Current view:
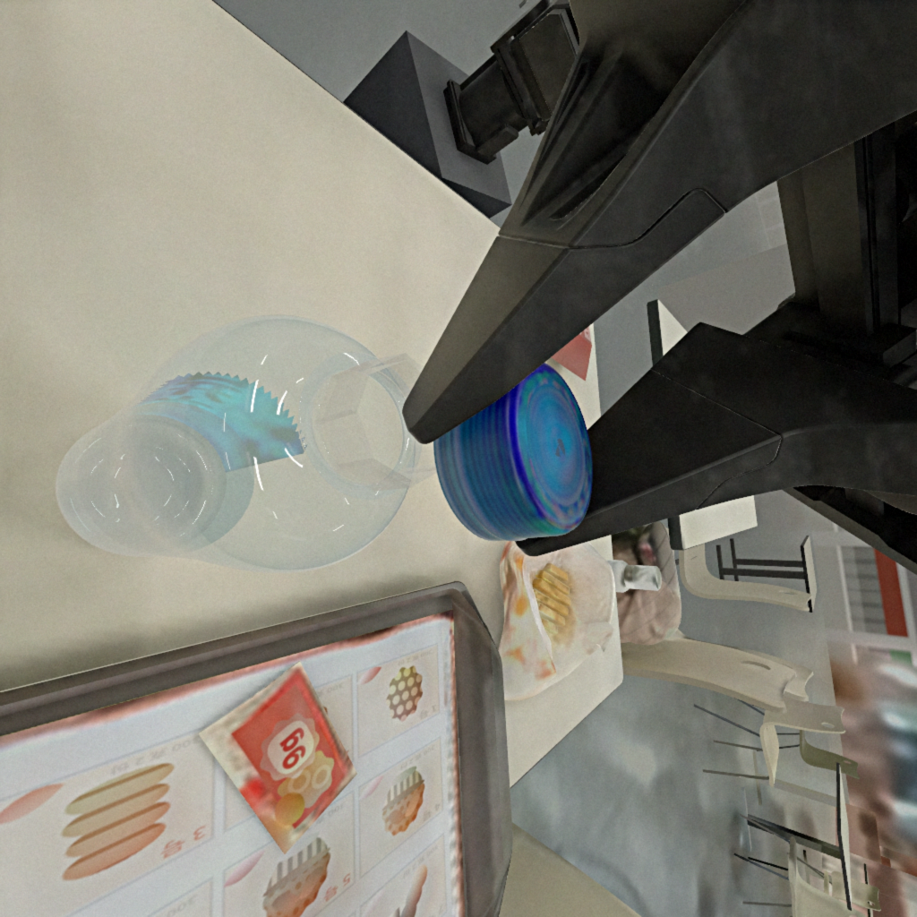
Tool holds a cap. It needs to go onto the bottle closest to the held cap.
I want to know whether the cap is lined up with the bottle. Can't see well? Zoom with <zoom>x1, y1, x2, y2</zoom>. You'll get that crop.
<zoom>180, 200, 590, 610</zoom>
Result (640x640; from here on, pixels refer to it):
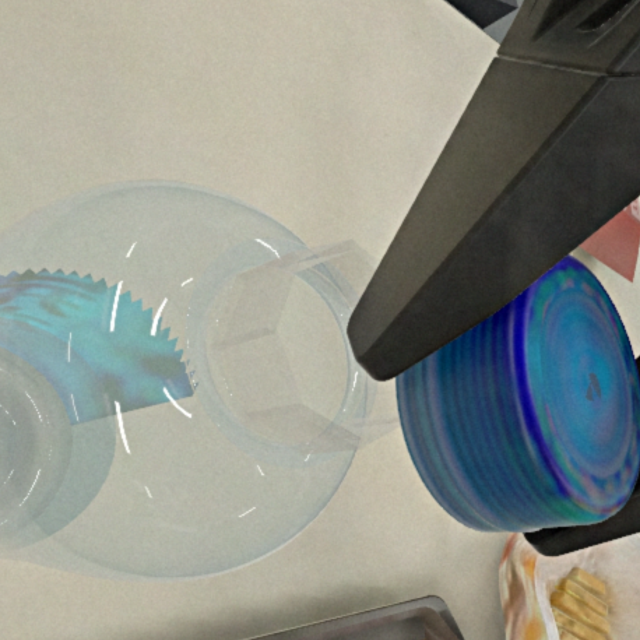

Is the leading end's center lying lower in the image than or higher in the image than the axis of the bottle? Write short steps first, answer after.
Leading end at (480, 404), bottle at (356, 342)
Gap along the axis ≈ 11.8 mm
Pushed straight on, it lands at (412, 414)
Its miss has a component of 81.6 px down in the image
Scale that way ≈ 7.44 px/mm
Offset = 81.6 / 7.44 = 11.0 mm
=> Lower

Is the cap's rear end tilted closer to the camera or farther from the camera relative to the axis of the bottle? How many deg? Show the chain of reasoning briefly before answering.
Leading end at (480, 404)
10 mm back along its center line: (548, 390)
If it were straight, that would be at (547, 394)
The difference has a component of 1.3 px farther from the camera
At about 4.38 px/mm, that's 1.3 / 4.38 = 0.3 mm
Its rear end leans asin(0.3 / 10) = 2° that way, so its leading end points closer to the camera
=> Farther, 2 degrees

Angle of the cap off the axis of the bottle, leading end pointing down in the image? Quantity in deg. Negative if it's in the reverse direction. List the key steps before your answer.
Leading end at (480, 404)
10 mm back along its center line: (548, 390)
If it were straight, that would be at (547, 394)
The difference has a component of 3.6 px up in the image
At about 8.42 px/mm, that's 3.6 / 8.42 = 0.4 mm
Its rear end leans asin(0.4 / 10) = 2° that way, so its leading end points down in the image
=> 2

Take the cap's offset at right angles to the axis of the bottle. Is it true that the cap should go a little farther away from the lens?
No

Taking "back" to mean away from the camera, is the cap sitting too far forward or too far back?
too far back
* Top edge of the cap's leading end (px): (451, 281)
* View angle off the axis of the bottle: 44 degrees
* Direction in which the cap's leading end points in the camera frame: [-0.76, 0.16, 0.63]
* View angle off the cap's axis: 55 degrees
